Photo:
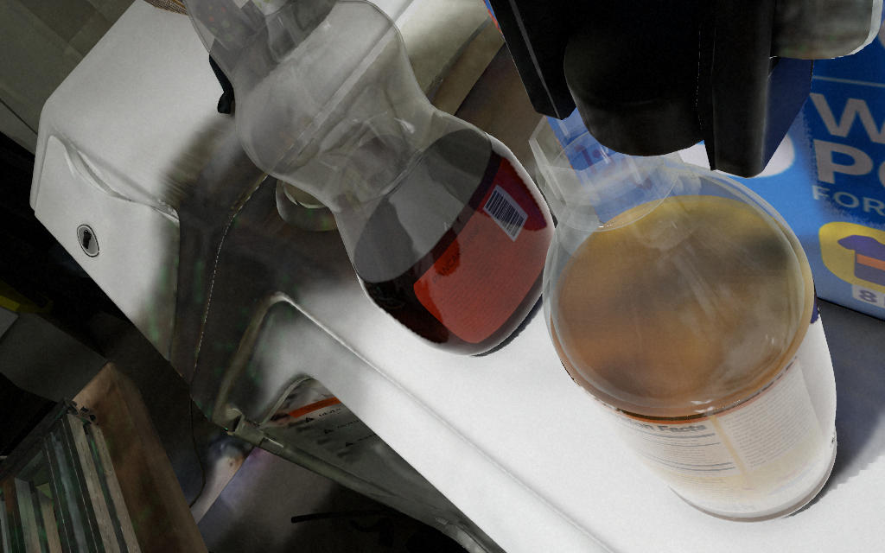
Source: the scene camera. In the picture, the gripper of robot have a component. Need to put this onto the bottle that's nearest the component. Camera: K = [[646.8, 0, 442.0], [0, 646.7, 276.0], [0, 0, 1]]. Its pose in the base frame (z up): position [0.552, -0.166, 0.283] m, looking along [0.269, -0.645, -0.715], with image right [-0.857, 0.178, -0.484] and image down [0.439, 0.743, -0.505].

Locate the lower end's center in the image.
(662, 86)

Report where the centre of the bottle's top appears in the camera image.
(586, 126)

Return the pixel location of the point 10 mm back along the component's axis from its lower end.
(650, 48)

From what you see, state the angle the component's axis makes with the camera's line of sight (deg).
40.9°

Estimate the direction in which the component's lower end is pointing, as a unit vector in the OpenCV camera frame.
[0.46, 0.40, 0.79]

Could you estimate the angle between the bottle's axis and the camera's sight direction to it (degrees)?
47.8°

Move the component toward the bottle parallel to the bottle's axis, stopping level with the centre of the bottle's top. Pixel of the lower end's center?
(667, 101)

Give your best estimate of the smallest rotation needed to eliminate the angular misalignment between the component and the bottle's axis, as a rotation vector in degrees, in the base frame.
[7, 0, 0]

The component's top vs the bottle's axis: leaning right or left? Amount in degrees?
Right, 0.5°

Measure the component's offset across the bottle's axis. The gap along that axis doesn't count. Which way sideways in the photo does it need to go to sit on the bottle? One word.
left

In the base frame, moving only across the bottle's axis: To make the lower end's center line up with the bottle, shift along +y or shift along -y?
-y

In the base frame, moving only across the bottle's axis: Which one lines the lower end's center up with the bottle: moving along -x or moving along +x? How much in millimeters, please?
+x, 14.7 mm

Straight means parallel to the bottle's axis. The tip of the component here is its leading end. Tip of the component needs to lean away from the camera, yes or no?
No

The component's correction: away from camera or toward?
Away from the camera.

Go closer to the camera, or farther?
Farther.
